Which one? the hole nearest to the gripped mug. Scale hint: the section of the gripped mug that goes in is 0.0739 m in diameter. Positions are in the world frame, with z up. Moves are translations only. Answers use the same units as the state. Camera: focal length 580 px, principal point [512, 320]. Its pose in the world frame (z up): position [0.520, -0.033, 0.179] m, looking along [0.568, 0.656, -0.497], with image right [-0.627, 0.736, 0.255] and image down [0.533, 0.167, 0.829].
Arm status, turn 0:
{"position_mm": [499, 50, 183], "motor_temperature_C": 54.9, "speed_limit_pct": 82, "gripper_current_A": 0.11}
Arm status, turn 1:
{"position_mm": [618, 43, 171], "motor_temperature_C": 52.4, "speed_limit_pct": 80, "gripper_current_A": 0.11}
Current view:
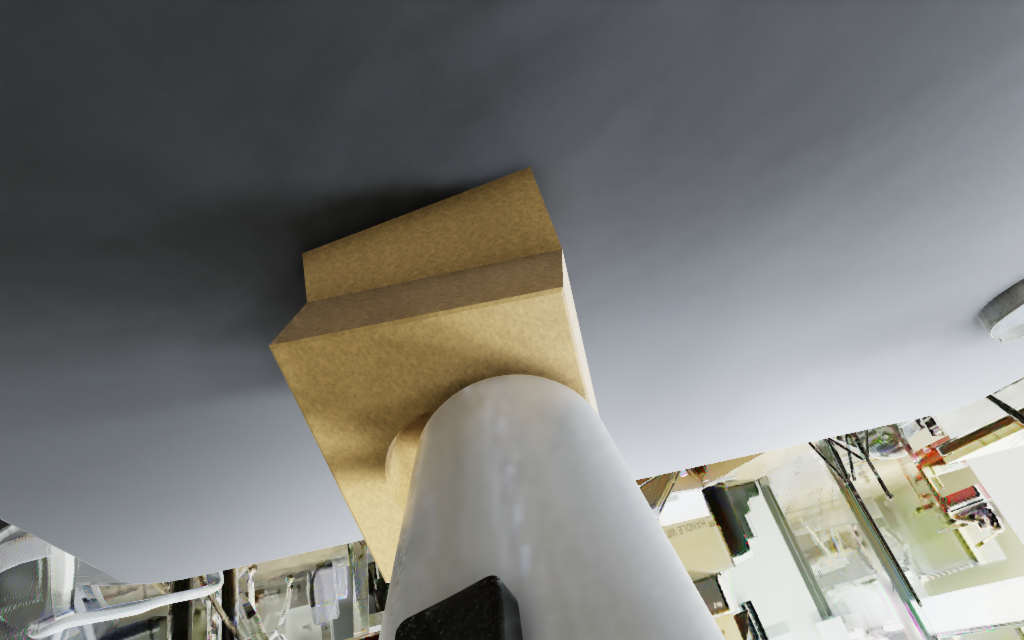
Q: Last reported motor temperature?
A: 52.4 C
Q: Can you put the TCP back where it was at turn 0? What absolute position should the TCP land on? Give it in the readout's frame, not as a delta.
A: [499, 50, 183]
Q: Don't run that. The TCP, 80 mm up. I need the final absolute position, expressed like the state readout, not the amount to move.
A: [618, 43, 251]
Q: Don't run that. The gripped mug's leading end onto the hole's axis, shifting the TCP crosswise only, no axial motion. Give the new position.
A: [643, 41, 176]
